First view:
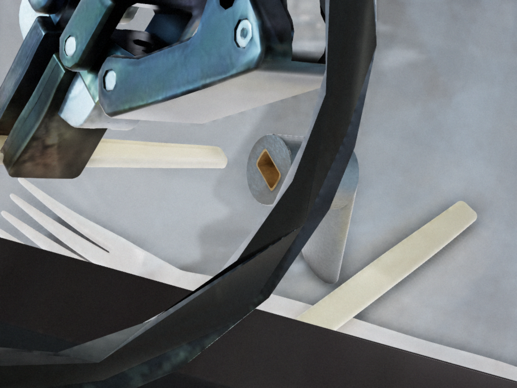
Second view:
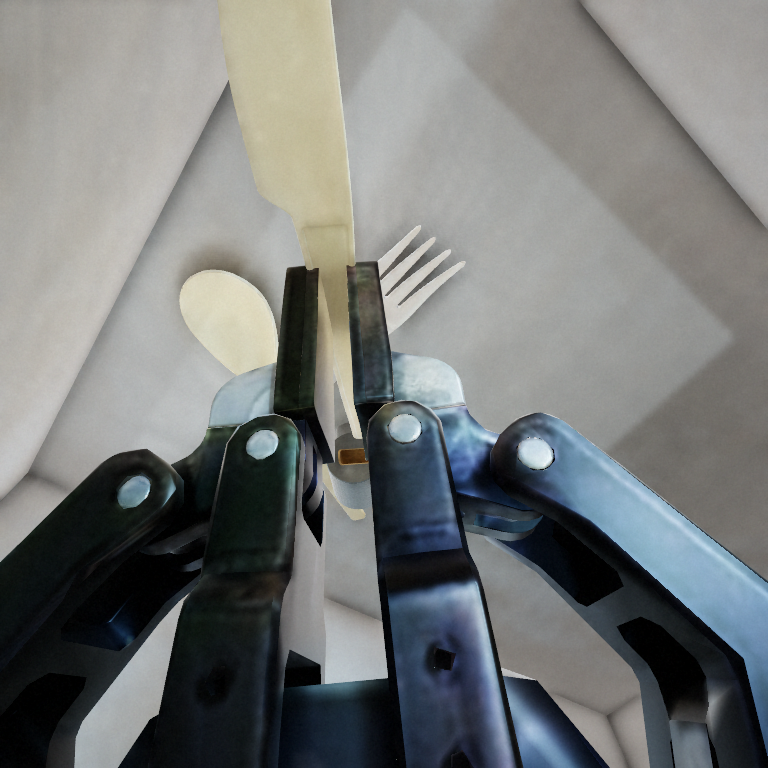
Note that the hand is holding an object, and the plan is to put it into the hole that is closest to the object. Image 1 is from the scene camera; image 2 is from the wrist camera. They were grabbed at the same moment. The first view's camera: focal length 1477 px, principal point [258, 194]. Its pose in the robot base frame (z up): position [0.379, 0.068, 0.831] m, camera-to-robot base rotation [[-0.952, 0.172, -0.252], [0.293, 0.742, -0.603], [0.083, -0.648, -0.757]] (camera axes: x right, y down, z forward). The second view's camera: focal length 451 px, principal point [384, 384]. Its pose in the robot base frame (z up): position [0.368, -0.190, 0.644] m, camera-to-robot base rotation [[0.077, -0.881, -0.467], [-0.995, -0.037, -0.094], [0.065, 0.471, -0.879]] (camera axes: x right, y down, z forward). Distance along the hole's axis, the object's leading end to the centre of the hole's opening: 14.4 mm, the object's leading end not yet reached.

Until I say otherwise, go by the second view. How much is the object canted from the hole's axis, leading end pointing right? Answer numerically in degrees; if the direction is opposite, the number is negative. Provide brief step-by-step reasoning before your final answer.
Leading end at [363, 435]
50 mm back along its center line: [346, 341]
If it were straight, that would be at [353, 339]
The difference has a component of 6.8 px left
At about 3.93 px/mm, that's 6.8 / 3.93 = 1.7 mm
Its back end leans asin(1.7 / 50) = 2° that way, so its leading end points right
Answer: 2
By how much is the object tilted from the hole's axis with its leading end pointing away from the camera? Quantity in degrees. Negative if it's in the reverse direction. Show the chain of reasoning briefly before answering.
Leading end at [363, 435]
50 mm back along its center line: [346, 341]
If it were straight, that would be at [353, 339]
The difference has a component of 0.8 px towards the camera
At about 2.95 px/mm, that's 0.8 / 2.95 = 0.3 mm
Its back end leans asin(0.3 / 50) = 0° that way
Answer: 0
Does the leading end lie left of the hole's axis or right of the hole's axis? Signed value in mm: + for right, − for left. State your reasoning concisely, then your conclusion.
Leading end at [363, 435], hole at [354, 456]
Gap along the axis ≈ 14.4 mm
Pushed straight in, it lands at [365, 454]
Its miss has a component of 11.0 px right
Scale that way ≈ 2.7 px/mm
Offset = 11.0 / 2.7 = 4.1 mm
Answer: 4.1
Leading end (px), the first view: [223, 157]
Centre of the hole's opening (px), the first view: [268, 169]
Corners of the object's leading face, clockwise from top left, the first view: [220, 146], [230, 163], [226, 169], [216, 152]
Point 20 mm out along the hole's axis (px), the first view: [213, 165]
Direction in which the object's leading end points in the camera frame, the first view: [0.76, 0.03, 0.65]
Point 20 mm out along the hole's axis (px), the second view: [350, 429]
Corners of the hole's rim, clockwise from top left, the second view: [339, 450], [368, 448], [369, 462], [340, 464]
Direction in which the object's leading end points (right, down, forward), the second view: [0.05, 0.57, 0.82]
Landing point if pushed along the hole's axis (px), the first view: [262, 160]
